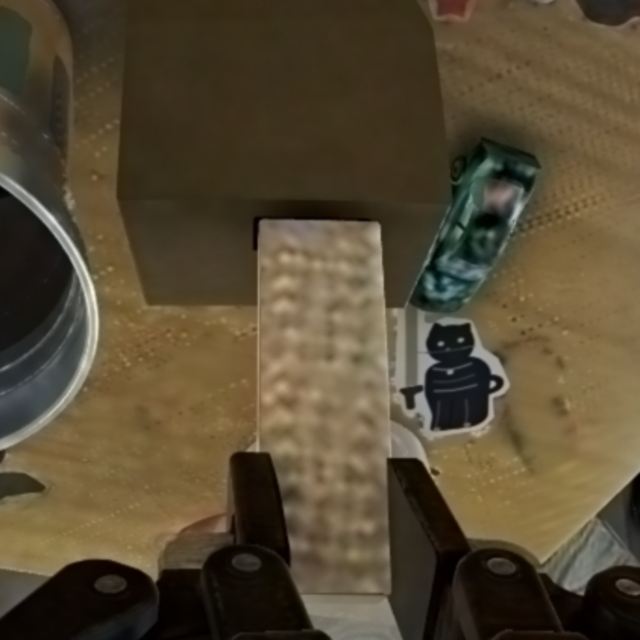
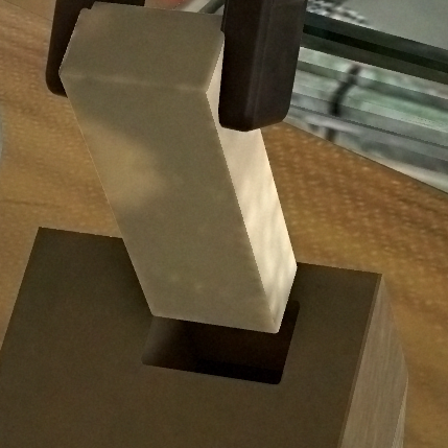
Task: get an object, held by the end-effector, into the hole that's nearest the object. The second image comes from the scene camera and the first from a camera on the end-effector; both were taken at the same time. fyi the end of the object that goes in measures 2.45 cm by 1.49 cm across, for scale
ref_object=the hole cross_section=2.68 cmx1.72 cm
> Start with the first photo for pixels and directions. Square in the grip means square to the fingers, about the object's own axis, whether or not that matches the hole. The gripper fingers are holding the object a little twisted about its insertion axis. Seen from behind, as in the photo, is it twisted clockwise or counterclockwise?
Counterclockwise
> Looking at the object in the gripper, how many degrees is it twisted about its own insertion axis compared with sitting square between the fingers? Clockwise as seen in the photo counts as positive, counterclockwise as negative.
-5°
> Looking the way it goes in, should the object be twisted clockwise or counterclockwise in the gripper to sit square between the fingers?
It should be twisted clockwise in the gripper.
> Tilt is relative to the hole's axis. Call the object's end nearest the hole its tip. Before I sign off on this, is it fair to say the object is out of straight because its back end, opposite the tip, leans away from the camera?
No
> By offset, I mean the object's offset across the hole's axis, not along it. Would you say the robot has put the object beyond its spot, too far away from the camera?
No
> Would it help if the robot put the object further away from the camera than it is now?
Yes
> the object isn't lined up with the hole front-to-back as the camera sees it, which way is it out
forward, toward the camera
